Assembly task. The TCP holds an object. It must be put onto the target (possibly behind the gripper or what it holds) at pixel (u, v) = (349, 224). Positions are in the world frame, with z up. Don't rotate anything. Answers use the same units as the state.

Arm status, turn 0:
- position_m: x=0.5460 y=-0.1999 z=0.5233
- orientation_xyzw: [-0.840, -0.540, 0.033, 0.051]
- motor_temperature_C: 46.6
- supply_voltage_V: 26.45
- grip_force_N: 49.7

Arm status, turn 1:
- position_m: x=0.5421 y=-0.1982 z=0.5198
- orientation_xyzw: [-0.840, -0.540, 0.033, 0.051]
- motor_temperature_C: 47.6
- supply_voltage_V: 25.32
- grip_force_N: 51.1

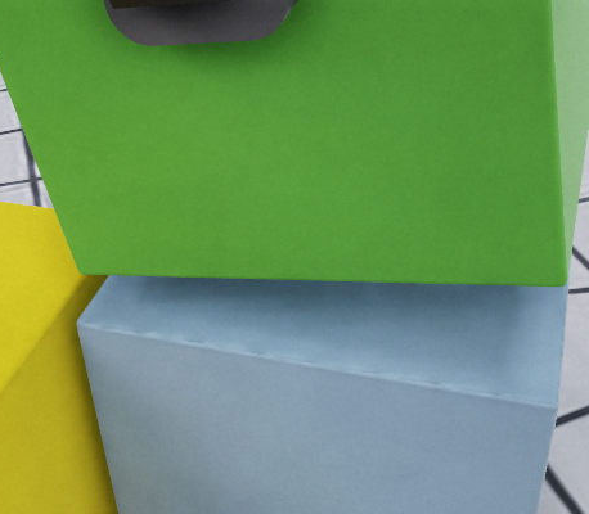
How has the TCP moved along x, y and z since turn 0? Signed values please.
x=-0.0039 y=0.0017 z=-0.0035
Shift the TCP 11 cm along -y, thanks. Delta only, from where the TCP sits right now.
x=0.0000 y=-0.1100 z=0.0000
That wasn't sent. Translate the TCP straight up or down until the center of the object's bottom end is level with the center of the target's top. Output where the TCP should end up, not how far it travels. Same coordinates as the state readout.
x=0.5421 y=-0.1982 z=0.5084
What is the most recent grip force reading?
51.1 N
